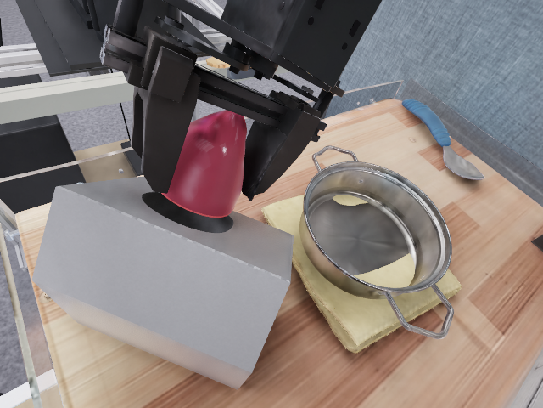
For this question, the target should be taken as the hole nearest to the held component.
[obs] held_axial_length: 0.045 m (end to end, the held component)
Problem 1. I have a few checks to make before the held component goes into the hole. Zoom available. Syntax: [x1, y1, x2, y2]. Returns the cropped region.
[70, 110, 290, 330]
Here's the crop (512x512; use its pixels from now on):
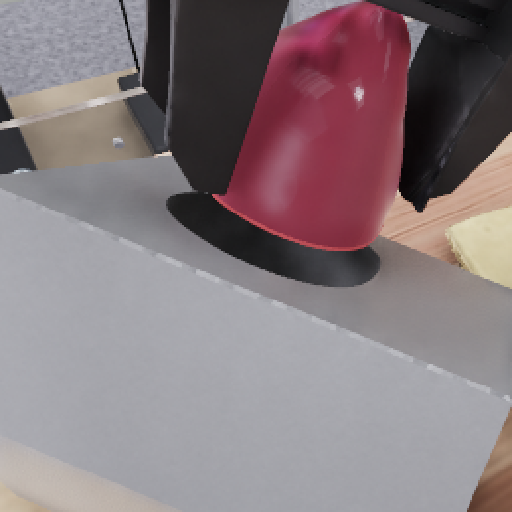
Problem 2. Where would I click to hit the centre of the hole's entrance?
(282, 236)
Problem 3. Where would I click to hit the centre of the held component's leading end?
(297, 199)
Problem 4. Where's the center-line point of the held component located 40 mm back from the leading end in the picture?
(360, 17)
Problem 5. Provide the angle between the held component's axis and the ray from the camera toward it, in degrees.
68.5°
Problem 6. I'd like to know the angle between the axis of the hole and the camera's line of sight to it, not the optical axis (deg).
73.6°
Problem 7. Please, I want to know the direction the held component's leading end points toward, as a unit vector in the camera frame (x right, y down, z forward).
[-0.38, 0.87, 0.31]
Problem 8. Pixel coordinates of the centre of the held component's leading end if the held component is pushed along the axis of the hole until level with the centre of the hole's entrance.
(288, 224)
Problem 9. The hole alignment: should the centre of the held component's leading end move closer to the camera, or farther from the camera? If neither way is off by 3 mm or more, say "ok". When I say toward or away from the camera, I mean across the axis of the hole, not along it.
Closer
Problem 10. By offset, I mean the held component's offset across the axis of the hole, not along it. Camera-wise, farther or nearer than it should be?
Farther
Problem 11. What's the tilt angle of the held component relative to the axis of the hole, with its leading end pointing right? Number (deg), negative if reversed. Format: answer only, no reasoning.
0.0
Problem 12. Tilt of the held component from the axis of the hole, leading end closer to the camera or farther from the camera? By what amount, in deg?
Farther, 8.2°
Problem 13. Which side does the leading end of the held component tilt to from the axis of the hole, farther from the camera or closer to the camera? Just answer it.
Farther
